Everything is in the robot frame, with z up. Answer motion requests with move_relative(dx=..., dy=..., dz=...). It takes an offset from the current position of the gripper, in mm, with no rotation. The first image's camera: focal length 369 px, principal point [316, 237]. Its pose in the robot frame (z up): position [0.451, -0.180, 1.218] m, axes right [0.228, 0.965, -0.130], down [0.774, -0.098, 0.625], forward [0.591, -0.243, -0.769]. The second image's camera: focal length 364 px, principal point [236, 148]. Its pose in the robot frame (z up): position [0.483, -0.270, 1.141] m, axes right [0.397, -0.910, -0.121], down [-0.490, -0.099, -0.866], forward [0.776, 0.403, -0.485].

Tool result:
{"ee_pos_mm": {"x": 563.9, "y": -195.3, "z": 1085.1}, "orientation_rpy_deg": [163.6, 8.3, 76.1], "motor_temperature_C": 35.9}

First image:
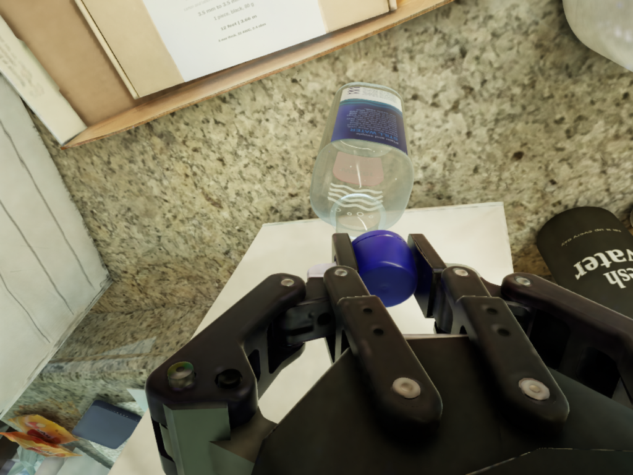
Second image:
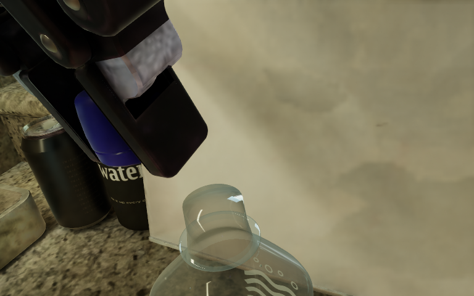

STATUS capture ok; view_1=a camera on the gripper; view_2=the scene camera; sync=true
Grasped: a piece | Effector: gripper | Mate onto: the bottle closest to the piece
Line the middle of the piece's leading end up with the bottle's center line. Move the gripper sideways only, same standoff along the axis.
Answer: move_relative(dx=13.0, dy=-13.1, dz=0.0)
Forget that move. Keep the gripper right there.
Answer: move_relative(dx=0.0, dy=0.0, dz=0.0)
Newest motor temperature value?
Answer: 35.9 C
